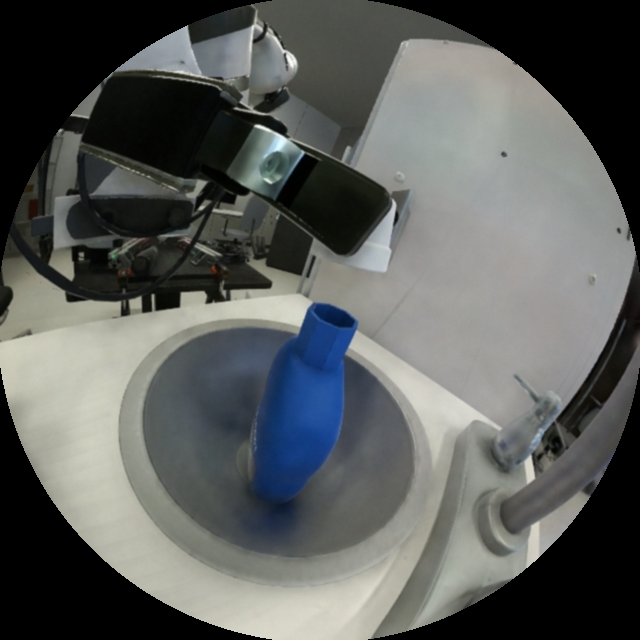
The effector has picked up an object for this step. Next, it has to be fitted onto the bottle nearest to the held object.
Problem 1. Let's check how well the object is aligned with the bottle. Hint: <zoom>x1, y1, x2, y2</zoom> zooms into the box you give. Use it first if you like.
<zoom>270, 210, 420, 360</zoom>
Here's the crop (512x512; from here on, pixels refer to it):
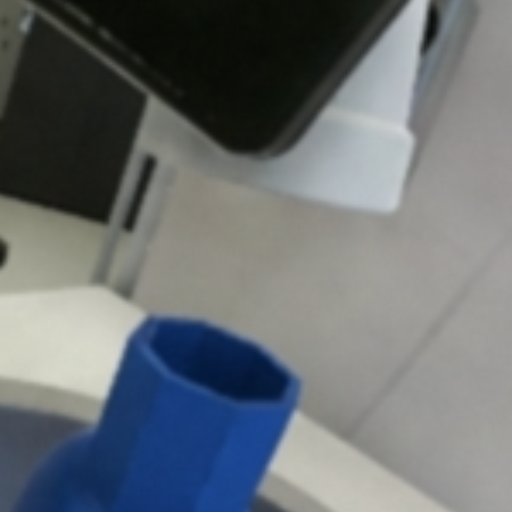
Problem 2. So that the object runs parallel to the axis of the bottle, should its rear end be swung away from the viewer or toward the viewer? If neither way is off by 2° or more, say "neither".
neither
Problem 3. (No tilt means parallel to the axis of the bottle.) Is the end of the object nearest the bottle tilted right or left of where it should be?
right
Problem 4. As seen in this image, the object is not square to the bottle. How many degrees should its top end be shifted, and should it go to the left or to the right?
8 degrees, to the right
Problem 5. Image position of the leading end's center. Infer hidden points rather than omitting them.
(267, 175)
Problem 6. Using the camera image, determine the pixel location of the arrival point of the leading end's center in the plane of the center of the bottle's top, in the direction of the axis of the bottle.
(195, 358)
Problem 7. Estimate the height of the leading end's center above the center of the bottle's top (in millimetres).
21 mm
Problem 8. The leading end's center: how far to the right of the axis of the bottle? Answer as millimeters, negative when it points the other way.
-2
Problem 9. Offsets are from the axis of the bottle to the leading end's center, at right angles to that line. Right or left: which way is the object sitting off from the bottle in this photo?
left
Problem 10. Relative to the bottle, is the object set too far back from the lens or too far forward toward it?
Too far forward toward the lens, 2 mm.
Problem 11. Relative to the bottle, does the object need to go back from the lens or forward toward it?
Back from the lens, 2 mm.
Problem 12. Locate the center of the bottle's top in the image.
(219, 359)
